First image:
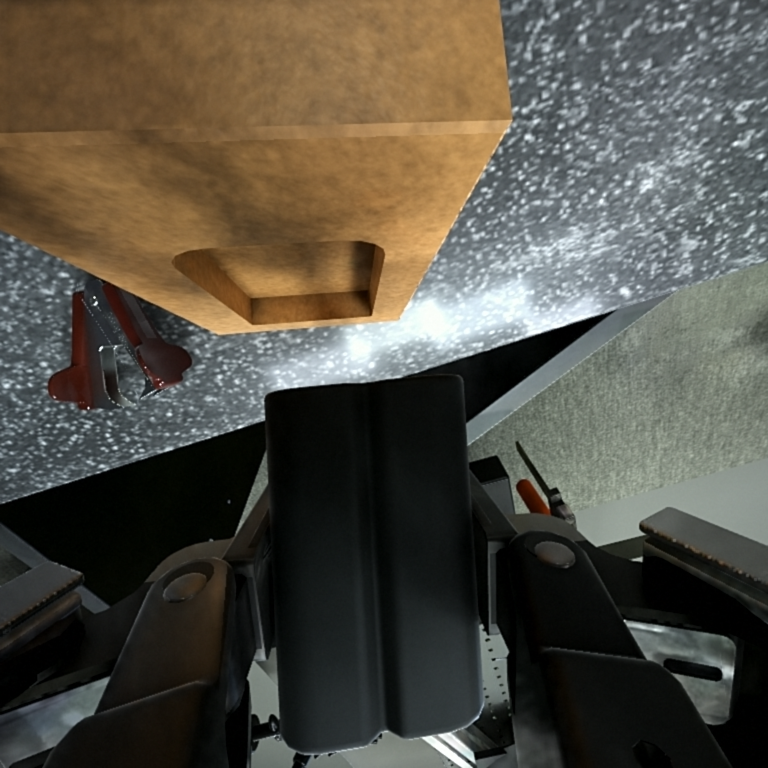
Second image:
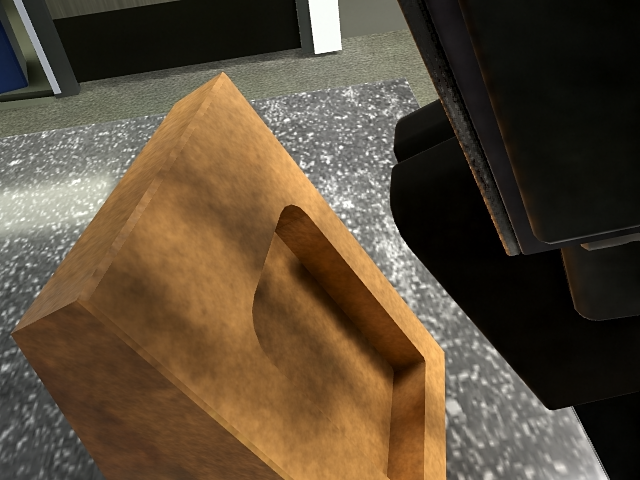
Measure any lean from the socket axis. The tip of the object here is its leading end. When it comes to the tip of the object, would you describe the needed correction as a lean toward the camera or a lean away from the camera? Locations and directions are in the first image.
Toward
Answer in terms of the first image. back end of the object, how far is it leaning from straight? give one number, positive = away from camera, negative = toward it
-4°
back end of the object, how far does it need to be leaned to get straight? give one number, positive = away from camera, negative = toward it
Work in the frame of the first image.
+4°
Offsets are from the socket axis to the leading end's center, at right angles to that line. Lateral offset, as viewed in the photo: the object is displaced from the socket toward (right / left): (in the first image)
Right
